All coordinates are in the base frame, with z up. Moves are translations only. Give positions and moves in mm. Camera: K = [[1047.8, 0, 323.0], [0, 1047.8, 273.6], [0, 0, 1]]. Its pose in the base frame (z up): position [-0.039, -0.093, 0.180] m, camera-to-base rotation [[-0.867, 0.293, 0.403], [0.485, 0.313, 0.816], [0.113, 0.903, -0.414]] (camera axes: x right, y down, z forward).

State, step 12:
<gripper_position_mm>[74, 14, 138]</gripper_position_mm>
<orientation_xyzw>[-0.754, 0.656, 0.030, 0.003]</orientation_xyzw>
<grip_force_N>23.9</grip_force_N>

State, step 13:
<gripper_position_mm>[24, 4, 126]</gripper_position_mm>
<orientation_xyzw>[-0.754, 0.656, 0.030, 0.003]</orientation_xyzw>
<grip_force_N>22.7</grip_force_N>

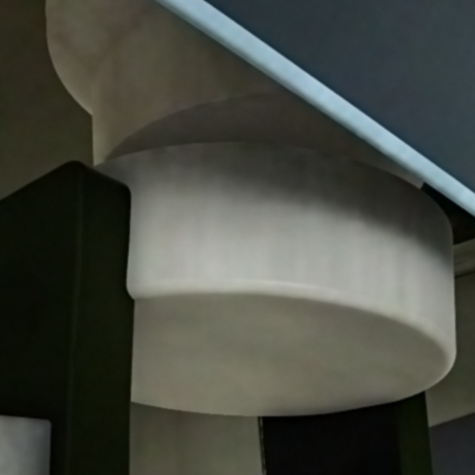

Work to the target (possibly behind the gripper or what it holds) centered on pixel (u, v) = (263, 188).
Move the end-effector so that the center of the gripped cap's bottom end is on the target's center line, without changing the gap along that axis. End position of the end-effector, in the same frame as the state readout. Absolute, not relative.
[24, 7, 126]

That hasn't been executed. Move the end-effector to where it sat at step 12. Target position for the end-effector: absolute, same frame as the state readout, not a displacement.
[74, 14, 138]

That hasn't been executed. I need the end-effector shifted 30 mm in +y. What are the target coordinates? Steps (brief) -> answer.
Now at [24, 4, 126]
Move by [0, 30, 0]
x: 24 + 0 = 24
y: 4 + 30 = 34
z: 126 + 0 = 126
So: [24, 34, 126]
